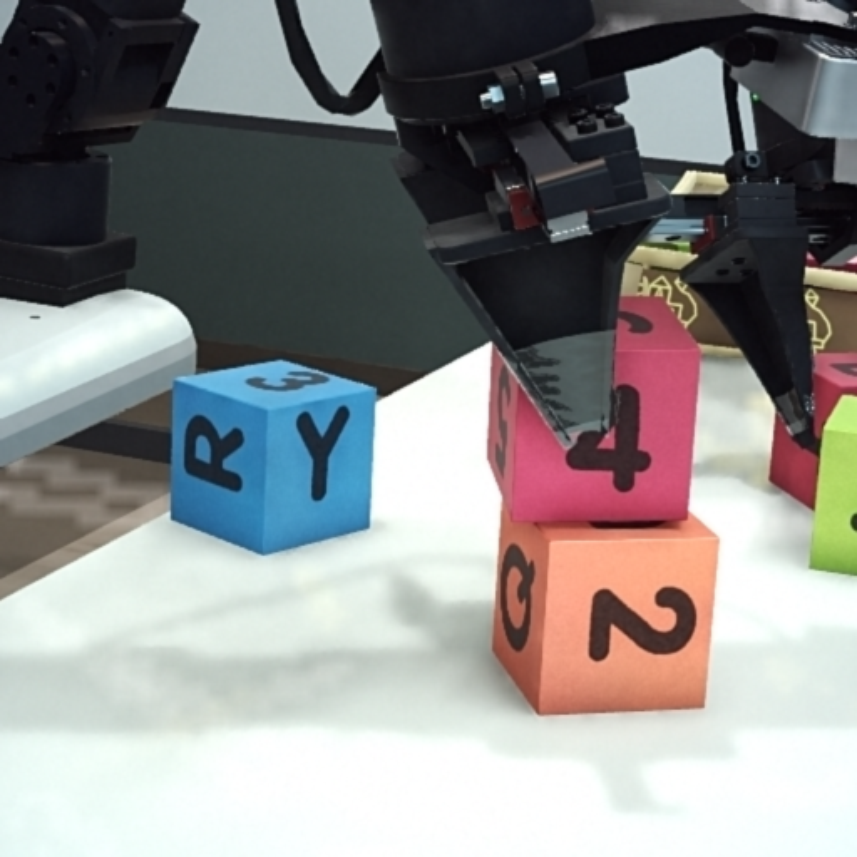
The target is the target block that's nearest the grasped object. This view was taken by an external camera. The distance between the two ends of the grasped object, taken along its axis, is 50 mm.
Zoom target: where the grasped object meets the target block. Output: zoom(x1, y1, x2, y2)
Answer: zoom(310, 230, 820, 740)
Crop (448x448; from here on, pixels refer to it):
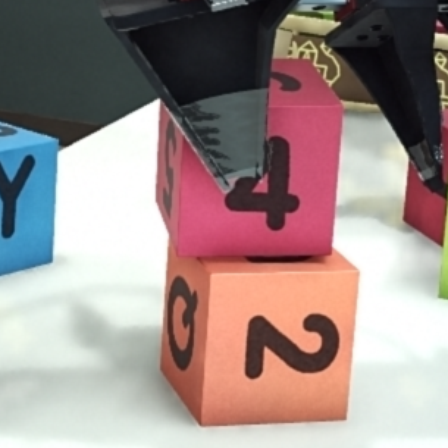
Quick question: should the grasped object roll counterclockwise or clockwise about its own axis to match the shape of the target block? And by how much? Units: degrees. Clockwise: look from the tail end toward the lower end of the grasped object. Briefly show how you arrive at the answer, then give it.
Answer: Across its lower end, its midline runs from x=165, y=228 to x=315, y=226
Matched to the target block, that would run from x=167, y=231 to x=312, y=223
So it's rolled about 7° clockwise
Answer: counterclockwise, 7°
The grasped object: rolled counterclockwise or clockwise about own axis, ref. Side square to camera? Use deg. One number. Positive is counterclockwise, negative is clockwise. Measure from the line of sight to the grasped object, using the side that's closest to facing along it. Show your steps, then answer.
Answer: Across its lower end, its midline runs from x=165, y=228 to x=315, y=226
Square to the camera, that would run from x=164, y=222 to x=316, y=232
So it's rolled about 12° counterclockwise
Answer: 12
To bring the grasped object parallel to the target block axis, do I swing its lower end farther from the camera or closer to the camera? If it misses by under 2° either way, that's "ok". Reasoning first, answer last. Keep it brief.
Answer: If it were straight, the grasped object would be seen about 74° from end-on
It's seen about 69° from end-on
Its tail end leans 74 - 69 = 5° closer to the camera, so its lower end points farther from the camera
Answer: closer
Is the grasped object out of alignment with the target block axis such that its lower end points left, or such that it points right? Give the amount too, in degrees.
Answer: right, 1°
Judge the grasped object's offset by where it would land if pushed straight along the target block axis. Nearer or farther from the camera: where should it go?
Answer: nearer
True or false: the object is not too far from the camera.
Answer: False
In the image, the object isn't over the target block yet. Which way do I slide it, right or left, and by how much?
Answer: Right, 7.4 mm
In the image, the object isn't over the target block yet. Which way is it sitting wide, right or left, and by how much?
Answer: Left, 7.4 mm
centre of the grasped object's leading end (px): x=240, y=227
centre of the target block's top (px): x=261, y=247
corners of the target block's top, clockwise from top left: x=167, y=226, x=308, y=223, x=361, y=270, x=210, y=274
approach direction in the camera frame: [-0.05, 0.96, 0.26]
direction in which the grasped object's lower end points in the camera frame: [-0.03, 0.94, 0.34]
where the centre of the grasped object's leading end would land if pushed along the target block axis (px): x=239, y=238
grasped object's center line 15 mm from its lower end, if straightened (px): x=243, y=183
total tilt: 5°
